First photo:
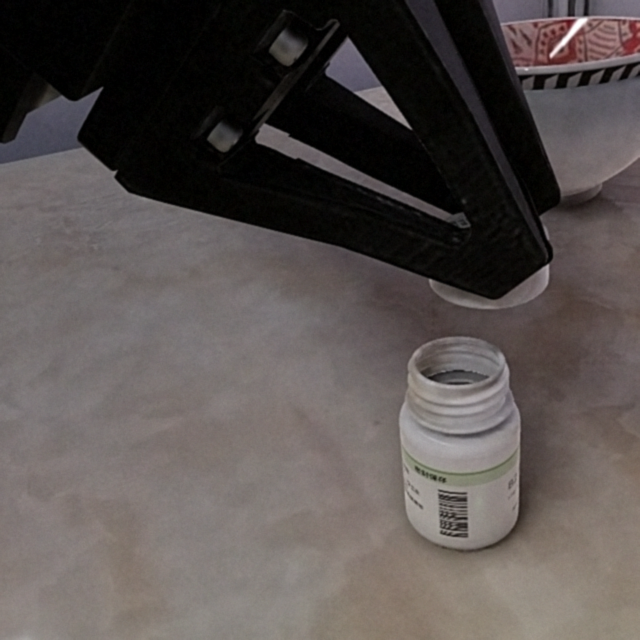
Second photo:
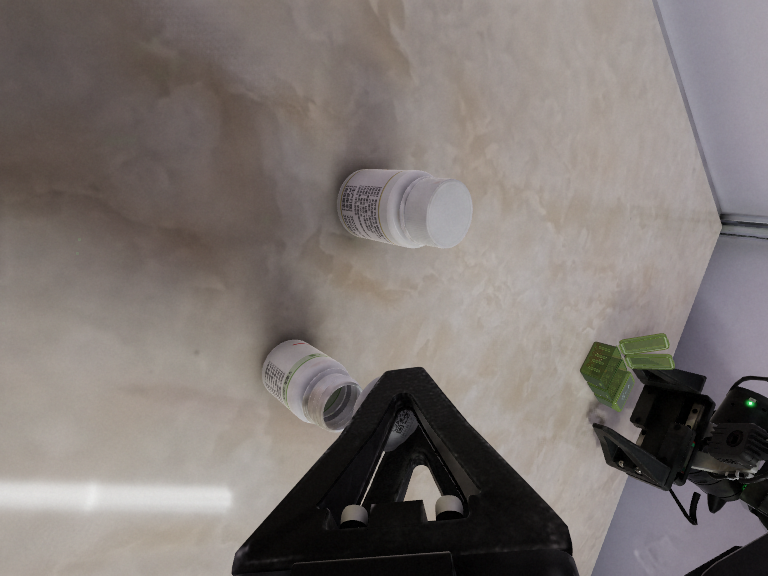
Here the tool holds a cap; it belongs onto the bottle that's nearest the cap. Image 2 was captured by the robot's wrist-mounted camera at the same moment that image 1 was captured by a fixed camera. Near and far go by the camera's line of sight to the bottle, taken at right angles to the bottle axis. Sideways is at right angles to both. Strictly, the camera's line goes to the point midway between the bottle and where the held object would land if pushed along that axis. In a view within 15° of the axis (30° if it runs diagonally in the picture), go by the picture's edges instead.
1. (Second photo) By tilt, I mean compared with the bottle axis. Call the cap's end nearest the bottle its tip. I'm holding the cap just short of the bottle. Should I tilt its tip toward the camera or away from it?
Away from the camera.

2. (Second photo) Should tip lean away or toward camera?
away

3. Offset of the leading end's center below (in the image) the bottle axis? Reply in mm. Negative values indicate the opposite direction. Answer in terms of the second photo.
-8.4
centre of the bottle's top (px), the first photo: (456, 360)
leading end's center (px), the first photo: (487, 278)
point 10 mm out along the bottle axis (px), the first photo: (455, 323)
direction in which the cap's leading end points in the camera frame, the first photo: [0.12, 0.83, 0.54]
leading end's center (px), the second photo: (378, 405)
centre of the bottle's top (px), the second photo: (343, 407)
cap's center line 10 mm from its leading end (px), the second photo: (397, 418)
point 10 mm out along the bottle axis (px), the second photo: (358, 418)
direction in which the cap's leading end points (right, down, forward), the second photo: [-0.67, -0.26, 0.70]
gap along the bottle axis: 18.6 mm
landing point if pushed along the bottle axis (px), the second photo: (350, 386)
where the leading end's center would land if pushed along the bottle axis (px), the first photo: (488, 347)
